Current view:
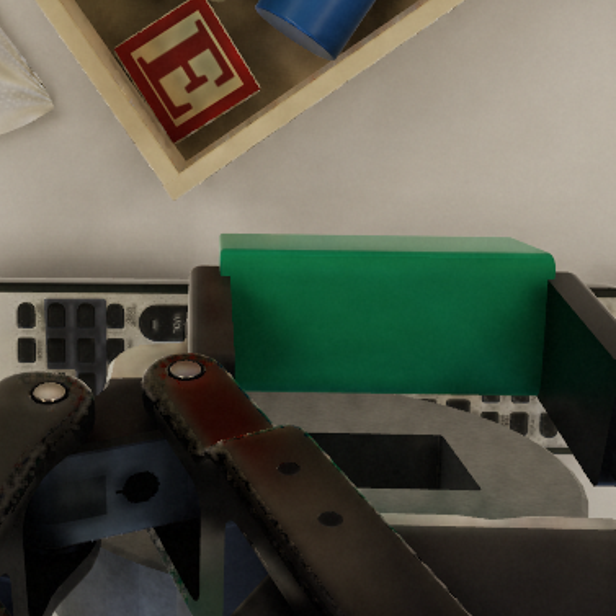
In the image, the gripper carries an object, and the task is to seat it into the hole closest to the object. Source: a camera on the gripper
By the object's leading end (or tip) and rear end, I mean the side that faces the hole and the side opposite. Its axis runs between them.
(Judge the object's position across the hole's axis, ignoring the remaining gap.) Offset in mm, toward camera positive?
2.6 mm
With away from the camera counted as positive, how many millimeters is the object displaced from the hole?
-2.6 mm
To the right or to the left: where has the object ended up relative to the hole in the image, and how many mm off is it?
To the right, 12.8 mm
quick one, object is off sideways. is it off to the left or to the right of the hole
to the right
